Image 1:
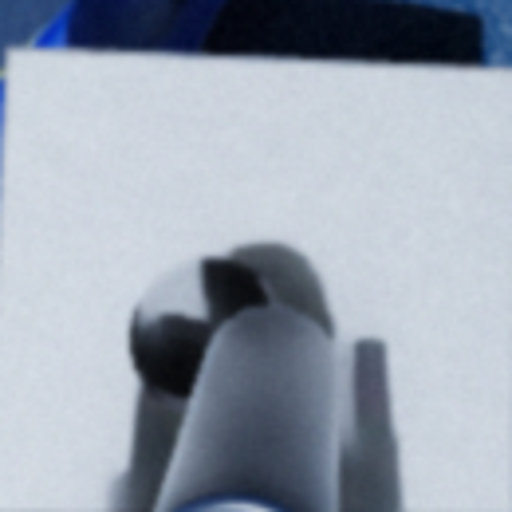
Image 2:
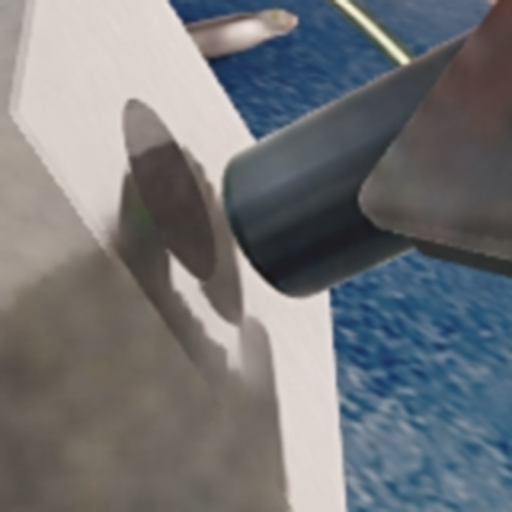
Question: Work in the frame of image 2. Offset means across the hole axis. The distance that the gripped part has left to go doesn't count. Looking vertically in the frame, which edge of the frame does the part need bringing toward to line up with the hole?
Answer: The top edge
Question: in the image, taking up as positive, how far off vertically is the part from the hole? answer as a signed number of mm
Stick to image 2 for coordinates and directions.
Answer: -6.4 mm
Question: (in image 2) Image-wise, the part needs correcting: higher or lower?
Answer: Higher
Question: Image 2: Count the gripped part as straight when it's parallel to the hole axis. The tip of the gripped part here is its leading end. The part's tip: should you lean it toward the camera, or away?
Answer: toward
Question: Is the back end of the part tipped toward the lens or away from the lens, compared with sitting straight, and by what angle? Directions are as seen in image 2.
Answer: Toward the lens, 14°
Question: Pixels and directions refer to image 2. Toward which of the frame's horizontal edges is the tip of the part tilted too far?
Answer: Toward the bottom edge
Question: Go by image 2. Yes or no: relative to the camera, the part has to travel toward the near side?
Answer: Yes
